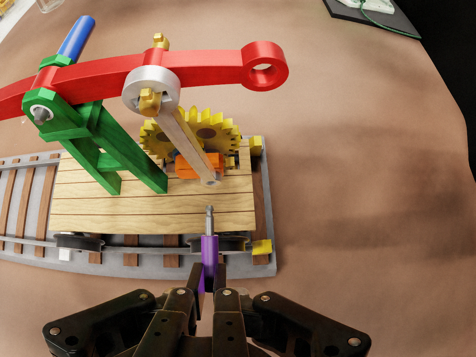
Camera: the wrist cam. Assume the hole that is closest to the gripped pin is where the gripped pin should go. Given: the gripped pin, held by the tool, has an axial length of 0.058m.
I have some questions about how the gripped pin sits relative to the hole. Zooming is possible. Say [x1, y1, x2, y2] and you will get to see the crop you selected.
[170, 140, 270, 240]
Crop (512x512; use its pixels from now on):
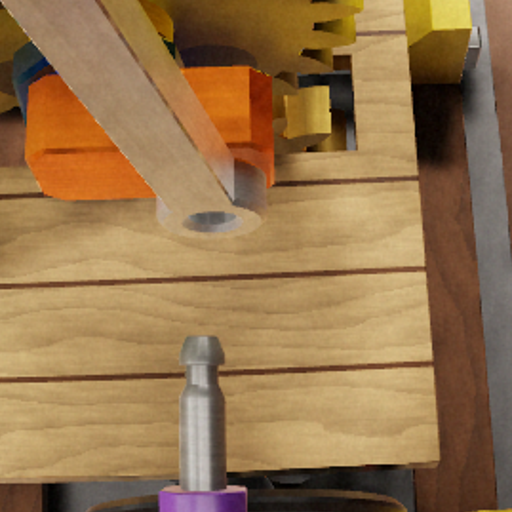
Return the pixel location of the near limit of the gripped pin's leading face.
(201, 335)
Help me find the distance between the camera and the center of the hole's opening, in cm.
17.0 cm
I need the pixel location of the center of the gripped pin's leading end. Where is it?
(201, 335)
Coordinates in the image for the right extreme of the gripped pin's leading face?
(222, 335)
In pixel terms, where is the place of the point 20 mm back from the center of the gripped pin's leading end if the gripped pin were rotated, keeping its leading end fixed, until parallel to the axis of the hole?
(206, 490)
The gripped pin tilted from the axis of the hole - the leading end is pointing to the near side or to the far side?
near side
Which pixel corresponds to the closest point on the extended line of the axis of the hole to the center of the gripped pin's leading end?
(215, 342)
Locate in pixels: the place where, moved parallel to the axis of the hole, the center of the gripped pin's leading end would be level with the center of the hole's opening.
(199, 213)
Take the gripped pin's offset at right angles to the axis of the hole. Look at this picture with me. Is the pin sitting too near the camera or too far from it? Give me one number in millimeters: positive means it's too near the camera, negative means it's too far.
+3.6 mm
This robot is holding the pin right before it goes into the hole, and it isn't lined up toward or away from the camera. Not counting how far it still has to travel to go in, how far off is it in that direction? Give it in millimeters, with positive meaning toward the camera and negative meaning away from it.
+3.6 mm
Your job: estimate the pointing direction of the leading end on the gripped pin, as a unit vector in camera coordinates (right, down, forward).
[-0.01, -0.99, 0.13]
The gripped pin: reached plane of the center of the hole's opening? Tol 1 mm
no
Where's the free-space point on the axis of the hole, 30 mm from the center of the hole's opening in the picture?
(218, 441)
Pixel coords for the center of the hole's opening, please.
(212, 221)
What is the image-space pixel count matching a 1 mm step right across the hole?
7.4
